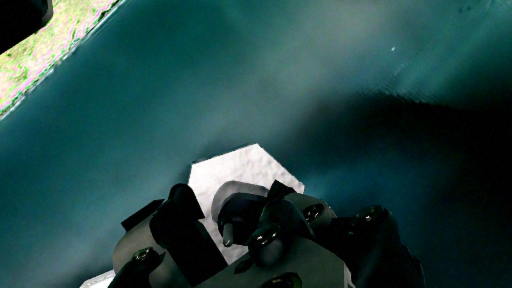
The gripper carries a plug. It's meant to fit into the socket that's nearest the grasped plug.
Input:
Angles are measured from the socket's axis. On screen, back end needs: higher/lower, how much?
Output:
Higher, 16.1°
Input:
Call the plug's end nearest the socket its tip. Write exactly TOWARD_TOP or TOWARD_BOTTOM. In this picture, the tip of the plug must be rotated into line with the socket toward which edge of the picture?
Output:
TOWARD_BOTTOM
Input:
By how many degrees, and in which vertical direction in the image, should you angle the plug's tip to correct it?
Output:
16.1° down
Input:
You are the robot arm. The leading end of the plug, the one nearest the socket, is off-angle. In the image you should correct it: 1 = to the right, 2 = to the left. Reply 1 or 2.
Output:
2
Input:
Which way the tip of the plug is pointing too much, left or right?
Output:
It points too much to the right.
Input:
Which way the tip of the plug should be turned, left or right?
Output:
It should be turned to the left.
